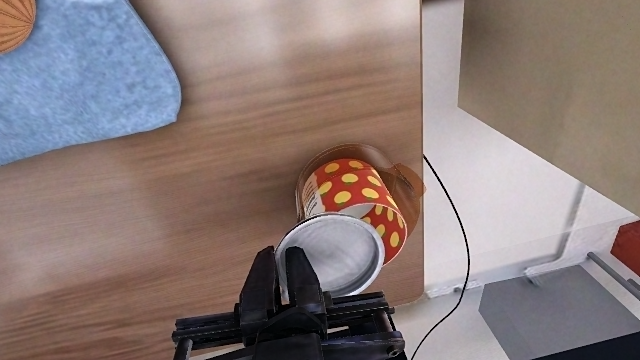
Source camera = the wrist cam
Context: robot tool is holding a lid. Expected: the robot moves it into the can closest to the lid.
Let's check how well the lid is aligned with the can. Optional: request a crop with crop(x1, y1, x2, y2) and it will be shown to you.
crop(150, 50, 460, 360)
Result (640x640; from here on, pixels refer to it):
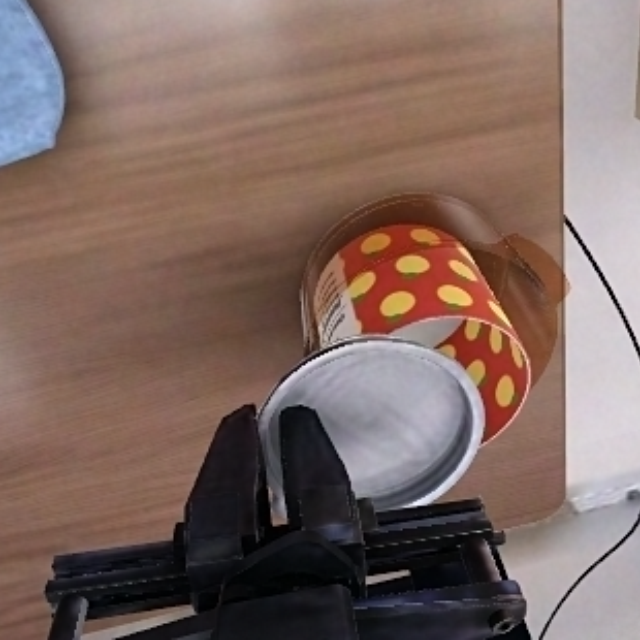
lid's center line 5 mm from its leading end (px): (369, 428)
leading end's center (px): (366, 417)
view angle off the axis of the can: 46°
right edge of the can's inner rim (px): (528, 368)
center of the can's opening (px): (433, 396)
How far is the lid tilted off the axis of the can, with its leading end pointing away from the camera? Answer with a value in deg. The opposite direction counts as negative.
+5
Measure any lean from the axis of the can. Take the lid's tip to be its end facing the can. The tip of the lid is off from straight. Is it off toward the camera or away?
away
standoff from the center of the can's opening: 5 mm
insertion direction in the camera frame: [-0.15, -0.54, 0.83]
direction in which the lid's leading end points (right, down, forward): [-0.15, -0.46, 0.87]
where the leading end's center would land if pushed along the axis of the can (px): (363, 404)
